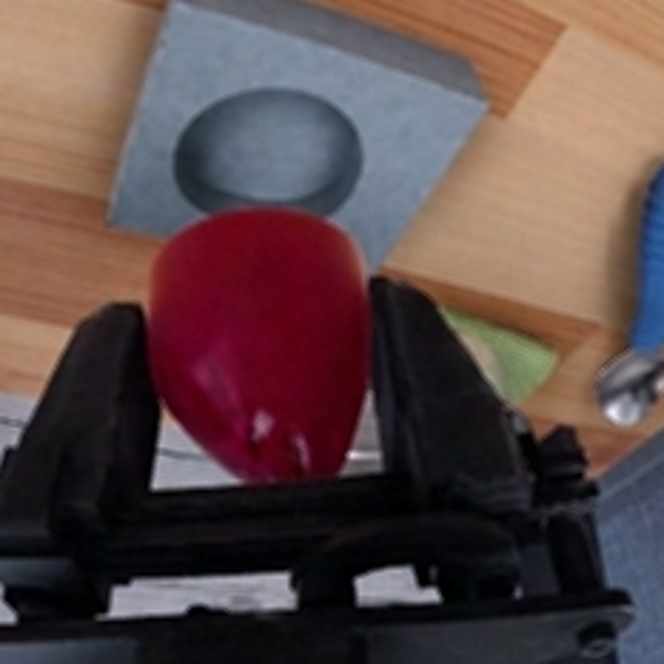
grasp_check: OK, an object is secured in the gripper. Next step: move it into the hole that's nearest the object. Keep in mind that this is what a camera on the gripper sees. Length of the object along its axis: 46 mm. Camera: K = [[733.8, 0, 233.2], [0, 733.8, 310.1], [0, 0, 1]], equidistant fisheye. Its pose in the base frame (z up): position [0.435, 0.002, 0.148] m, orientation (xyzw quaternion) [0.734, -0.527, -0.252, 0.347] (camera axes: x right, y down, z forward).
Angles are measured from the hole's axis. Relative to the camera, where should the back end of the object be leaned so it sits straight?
Toward the camera
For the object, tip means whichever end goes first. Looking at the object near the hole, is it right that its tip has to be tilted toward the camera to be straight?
No
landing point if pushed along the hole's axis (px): (254, 168)
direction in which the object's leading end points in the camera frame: [-0.02, -0.80, 0.59]
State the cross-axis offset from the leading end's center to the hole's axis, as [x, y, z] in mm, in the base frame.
[1.7, -2.8, 0.0]
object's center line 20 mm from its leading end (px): (261, 370)
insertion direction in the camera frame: [0.00, -0.77, 0.63]
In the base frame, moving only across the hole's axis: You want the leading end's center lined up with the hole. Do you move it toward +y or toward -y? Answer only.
-y
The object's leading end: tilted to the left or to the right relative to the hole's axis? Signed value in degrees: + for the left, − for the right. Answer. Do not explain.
1
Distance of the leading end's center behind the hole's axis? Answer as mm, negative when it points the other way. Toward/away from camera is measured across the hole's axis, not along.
0.5
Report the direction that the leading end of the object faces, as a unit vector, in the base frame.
[0.04, 0.03, -1.00]
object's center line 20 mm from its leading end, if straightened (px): (259, 367)
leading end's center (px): (257, 282)
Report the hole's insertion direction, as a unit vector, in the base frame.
[0.00, 0.00, -1.00]
